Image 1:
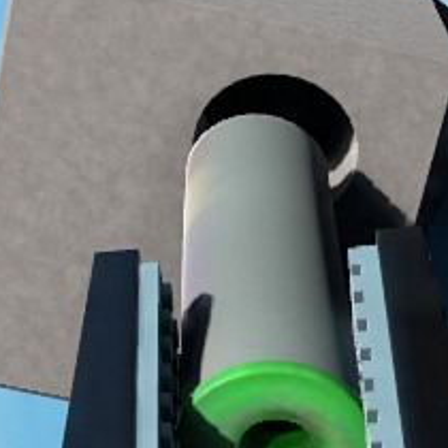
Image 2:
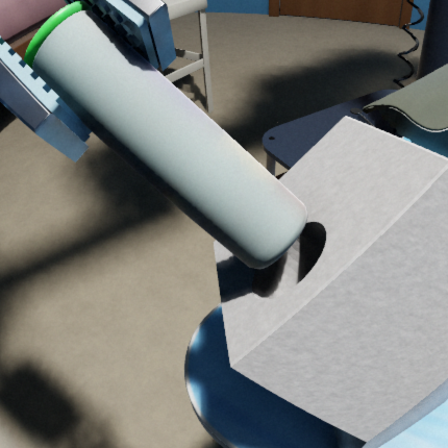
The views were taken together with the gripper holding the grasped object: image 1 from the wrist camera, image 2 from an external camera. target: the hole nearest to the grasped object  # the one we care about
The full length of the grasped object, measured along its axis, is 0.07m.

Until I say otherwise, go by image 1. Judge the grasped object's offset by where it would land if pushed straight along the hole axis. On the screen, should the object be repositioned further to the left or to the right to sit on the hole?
It should be repositioned further to the right.

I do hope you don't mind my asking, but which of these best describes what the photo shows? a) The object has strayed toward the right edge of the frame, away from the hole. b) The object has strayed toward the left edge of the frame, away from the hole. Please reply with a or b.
b

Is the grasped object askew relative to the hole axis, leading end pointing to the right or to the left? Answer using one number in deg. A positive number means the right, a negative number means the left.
-1

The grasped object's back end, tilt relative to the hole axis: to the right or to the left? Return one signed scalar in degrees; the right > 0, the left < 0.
1

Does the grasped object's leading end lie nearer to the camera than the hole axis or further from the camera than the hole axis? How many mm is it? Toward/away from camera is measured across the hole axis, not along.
further, 1.7 mm

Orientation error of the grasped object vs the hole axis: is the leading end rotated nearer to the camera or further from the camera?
nearer

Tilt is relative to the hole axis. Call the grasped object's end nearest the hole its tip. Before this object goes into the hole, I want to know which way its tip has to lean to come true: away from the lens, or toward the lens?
Away from the lens

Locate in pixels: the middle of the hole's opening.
(275, 150)

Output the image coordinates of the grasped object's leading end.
(257, 170)

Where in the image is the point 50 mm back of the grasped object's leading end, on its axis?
(265, 359)

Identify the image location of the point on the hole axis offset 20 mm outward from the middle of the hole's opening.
(276, 193)

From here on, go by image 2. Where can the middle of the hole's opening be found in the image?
(287, 259)

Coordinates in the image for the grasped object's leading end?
(281, 240)

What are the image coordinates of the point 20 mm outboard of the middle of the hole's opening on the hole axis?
(225, 203)

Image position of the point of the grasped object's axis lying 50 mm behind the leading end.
(116, 90)

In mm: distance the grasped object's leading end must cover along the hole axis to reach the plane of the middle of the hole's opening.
3.7 mm

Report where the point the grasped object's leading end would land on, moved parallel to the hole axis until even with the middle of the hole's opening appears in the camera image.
(291, 249)

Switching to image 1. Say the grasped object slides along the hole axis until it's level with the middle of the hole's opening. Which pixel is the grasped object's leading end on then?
(257, 162)

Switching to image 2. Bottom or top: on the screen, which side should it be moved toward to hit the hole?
bottom

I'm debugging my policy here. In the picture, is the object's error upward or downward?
Upward
